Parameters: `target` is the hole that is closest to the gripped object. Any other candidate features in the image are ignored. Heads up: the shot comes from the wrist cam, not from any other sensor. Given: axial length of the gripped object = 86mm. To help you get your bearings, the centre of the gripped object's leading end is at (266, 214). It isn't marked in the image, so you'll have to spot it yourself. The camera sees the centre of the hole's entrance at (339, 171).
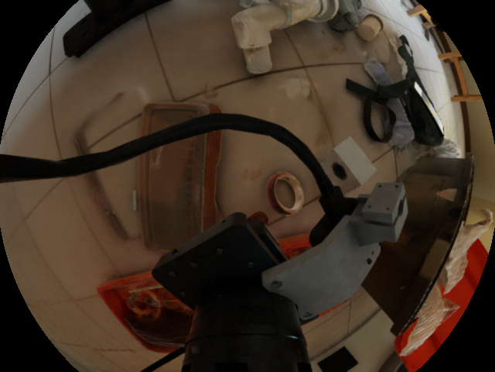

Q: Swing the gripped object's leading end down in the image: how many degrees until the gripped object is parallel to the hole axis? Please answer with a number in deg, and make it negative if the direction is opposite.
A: 0.9
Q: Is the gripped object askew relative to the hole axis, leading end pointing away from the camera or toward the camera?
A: toward
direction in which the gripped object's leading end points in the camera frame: [0.81, -0.59, -0.04]
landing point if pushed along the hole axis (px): (334, 164)
